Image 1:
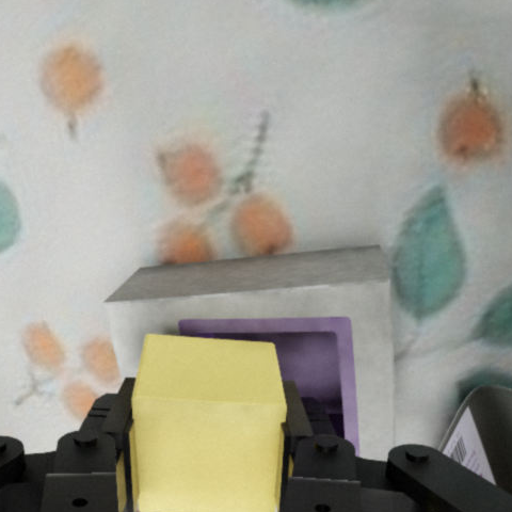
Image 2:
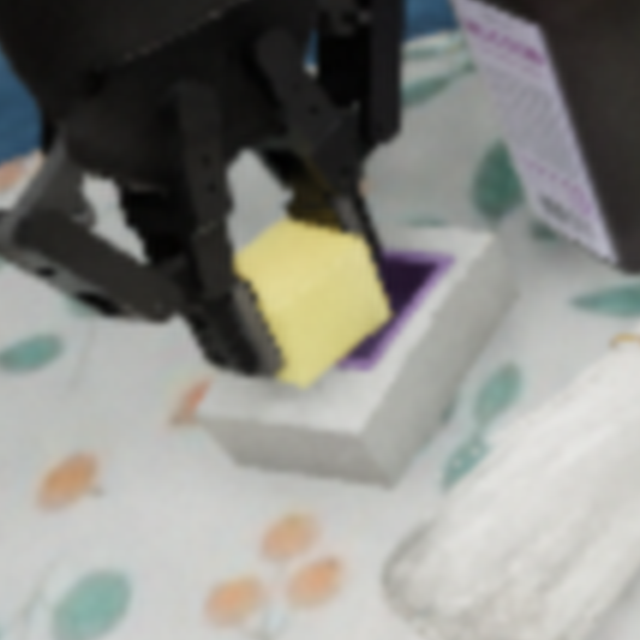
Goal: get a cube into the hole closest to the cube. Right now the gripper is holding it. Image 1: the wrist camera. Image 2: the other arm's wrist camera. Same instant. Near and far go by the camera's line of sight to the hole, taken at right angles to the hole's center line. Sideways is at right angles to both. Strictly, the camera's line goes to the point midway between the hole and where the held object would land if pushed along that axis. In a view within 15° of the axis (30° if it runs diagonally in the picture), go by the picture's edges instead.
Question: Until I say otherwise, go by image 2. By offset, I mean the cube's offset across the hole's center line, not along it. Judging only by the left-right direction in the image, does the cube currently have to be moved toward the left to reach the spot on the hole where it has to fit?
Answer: No

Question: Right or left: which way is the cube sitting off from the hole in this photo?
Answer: left

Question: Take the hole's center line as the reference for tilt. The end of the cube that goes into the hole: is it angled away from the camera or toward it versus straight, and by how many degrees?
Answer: Toward the camera, 6°

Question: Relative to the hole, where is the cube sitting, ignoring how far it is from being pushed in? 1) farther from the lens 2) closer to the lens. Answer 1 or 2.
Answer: 2

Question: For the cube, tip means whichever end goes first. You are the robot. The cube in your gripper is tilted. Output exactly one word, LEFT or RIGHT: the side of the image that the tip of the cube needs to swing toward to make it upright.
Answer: RIGHT

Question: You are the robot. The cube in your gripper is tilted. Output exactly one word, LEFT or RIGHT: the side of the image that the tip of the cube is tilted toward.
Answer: LEFT

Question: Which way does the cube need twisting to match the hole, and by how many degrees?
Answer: Counterclockwise, 10°

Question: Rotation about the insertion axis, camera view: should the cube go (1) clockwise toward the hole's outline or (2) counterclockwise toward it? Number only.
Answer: 2

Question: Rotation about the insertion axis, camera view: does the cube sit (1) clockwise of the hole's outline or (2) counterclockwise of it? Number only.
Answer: 1
